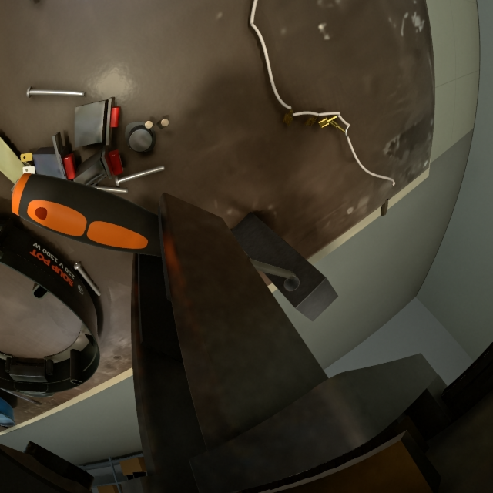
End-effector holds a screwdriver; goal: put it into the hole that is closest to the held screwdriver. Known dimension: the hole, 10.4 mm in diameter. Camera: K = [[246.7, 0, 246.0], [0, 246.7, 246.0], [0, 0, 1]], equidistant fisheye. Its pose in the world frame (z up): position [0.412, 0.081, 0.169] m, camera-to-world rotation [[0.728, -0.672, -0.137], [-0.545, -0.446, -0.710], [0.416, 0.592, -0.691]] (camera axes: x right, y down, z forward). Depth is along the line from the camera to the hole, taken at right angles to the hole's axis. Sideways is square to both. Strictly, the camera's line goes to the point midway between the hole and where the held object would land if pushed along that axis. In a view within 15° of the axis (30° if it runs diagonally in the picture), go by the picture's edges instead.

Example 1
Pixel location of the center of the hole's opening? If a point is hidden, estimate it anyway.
(291, 283)
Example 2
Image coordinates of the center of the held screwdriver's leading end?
(295, 276)
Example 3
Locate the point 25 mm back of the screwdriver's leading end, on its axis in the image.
(271, 269)
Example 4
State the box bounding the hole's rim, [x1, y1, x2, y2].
[284, 276, 298, 290]
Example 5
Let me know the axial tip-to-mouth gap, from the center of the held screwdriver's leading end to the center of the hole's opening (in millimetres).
4.1
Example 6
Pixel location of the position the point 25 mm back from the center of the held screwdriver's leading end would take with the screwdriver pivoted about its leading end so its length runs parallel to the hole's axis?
(280, 259)
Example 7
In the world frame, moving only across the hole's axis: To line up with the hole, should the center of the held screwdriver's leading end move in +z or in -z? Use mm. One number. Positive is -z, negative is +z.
0.2
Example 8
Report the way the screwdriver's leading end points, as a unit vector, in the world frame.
[0.26, -0.96, -0.01]
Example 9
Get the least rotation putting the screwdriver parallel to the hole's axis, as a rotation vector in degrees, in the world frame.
[-1, 0, -18]
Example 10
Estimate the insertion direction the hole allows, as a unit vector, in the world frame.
[-0.04, -1.00, 0.00]
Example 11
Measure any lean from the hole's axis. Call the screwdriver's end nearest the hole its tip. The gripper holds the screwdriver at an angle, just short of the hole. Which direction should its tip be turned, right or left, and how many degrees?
Left, 18 degrees
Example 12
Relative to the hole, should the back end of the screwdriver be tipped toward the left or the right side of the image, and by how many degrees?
Toward the right side, 18 degrees
